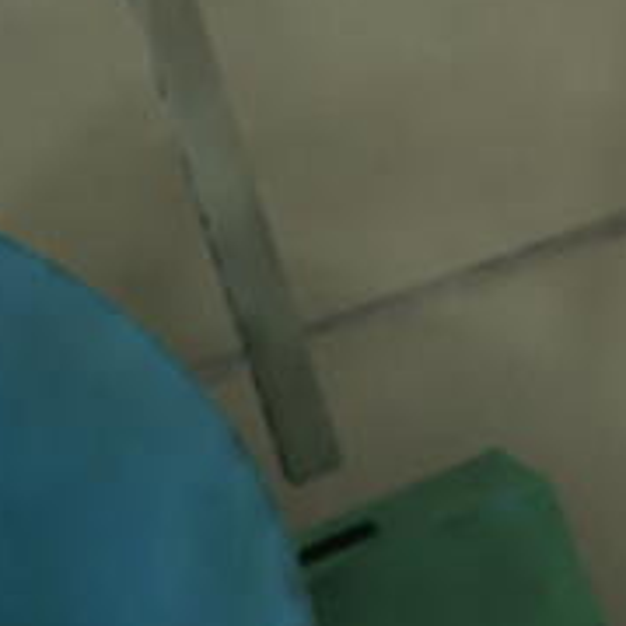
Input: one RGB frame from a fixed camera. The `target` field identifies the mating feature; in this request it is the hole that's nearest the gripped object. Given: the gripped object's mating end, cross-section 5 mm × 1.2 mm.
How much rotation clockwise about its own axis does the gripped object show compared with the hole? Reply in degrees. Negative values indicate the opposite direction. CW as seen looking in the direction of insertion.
-7
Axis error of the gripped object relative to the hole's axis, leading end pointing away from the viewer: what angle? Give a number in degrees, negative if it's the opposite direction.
7
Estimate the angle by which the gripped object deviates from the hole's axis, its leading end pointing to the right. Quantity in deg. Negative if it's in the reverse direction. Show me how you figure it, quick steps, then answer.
Leading end at (316, 475)
30 mm back along its center line: (209, 129)
If it were straight, that would be at (181, 127)
The difference has a component of 25.1 px to the right
At about 12.9 px/mm, that's 25.1 / 12.9 = 1.9 mm
Its back end leans asin(1.9 / 30) = 4° that way, so its leading end points to the left
Final answer: -4
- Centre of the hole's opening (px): (328, 546)
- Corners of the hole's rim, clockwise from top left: (271, 562), (370, 519), (386, 530), (285, 574)
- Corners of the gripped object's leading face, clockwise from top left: (287, 485), (340, 461), (346, 465), (292, 489)
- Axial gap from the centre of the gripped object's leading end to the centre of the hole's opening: 5.4 mm
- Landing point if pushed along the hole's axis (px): (340, 537)
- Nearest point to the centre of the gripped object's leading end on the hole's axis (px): (304, 484)
